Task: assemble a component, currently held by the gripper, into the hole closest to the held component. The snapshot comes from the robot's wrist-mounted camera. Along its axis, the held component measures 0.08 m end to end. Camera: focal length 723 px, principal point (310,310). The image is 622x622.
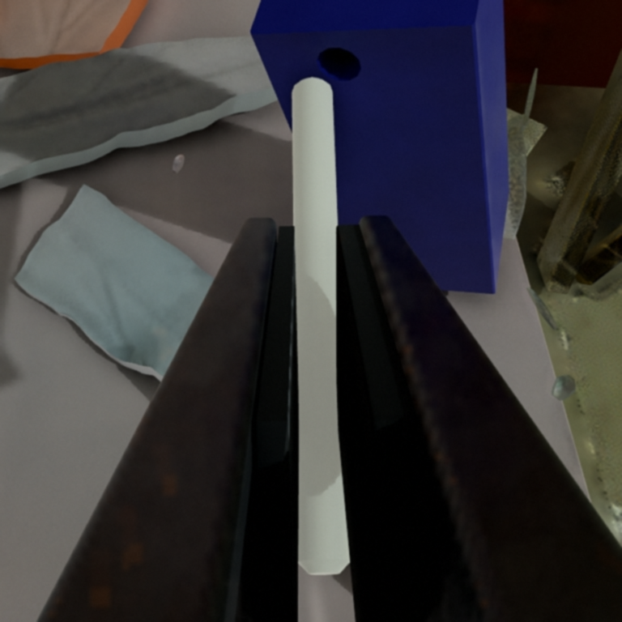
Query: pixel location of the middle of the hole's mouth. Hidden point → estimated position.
(338,64)
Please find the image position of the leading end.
(312,85)
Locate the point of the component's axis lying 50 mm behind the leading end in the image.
(318,355)
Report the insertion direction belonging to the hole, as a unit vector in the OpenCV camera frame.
[0.22, -0.89, 0.40]
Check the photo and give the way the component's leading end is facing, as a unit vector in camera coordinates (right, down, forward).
[-0.02, -0.91, 0.40]
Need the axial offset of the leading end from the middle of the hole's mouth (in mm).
4 mm
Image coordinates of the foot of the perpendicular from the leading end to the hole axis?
(334,81)
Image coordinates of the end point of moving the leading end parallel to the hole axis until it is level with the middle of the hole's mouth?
(316,69)
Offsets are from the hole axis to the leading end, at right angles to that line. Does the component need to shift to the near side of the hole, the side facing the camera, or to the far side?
near
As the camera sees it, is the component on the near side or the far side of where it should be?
the far side
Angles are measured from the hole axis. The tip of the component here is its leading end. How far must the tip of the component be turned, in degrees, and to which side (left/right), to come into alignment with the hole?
14 degrees, right
